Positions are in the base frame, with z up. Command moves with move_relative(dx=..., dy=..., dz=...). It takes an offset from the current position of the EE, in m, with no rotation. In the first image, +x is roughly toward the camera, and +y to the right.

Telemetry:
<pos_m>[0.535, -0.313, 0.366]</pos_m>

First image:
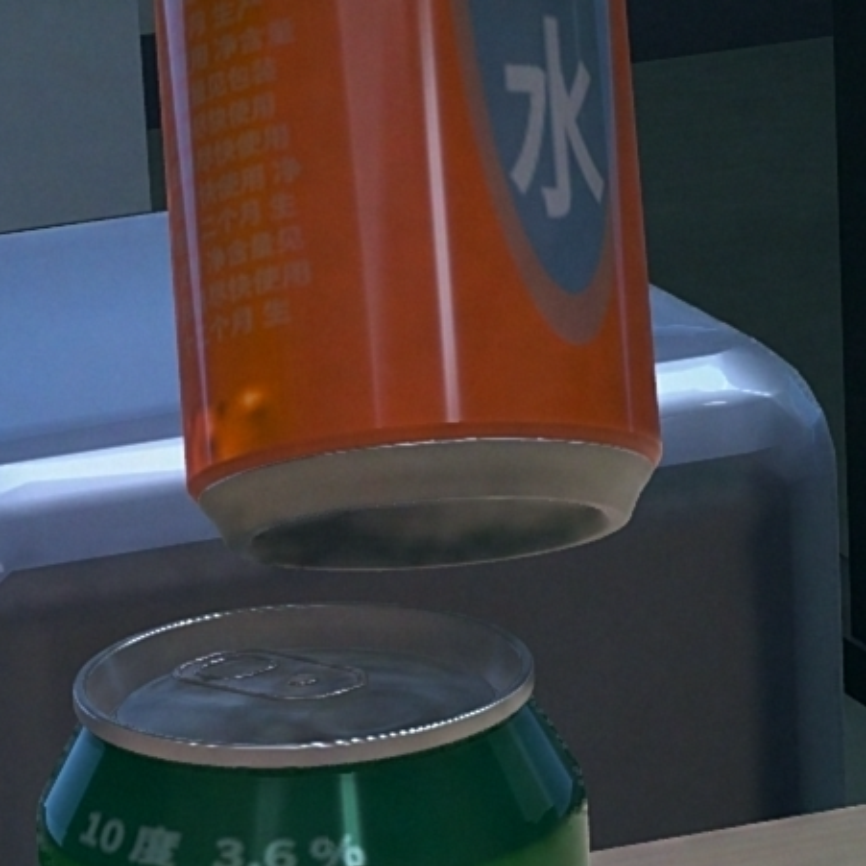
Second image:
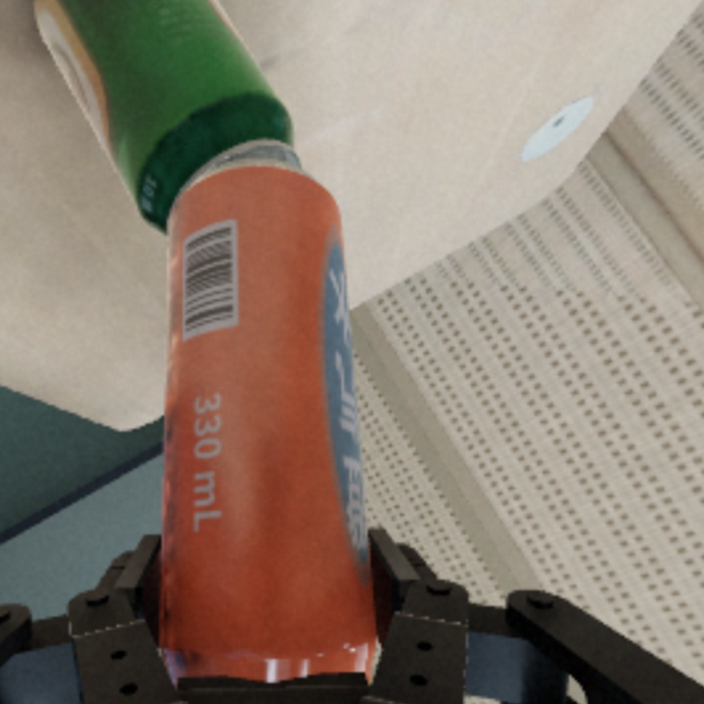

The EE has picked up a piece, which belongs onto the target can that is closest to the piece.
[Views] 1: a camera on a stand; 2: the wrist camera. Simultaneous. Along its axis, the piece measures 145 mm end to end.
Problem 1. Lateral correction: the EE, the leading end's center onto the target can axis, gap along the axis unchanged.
move_relative(dx=0.003, dy=-0.016, dz=0.000)
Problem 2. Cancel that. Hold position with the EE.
move_relative(dx=0.000, dy=0.000, dz=0.000)
